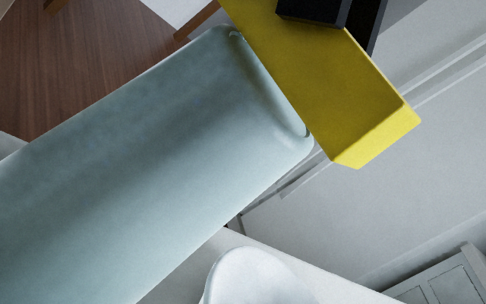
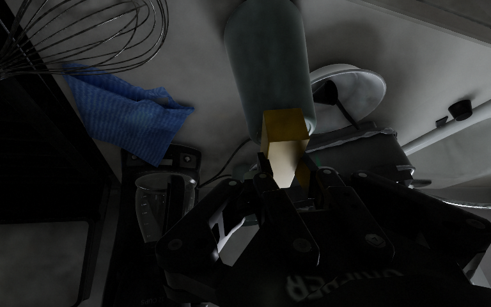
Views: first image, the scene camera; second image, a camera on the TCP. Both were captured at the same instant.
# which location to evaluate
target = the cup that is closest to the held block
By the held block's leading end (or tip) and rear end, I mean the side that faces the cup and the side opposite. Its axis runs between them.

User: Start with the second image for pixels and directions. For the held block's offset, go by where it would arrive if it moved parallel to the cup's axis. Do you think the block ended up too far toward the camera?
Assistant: No
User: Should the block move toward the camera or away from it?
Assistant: toward
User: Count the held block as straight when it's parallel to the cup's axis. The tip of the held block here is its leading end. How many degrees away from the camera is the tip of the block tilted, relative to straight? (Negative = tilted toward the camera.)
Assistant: 5.0°
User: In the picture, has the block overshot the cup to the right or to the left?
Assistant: It has overshot to the left.
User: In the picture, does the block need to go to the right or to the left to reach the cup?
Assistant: It needs to go to the right.
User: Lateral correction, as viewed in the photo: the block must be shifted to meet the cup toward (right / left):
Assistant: Right
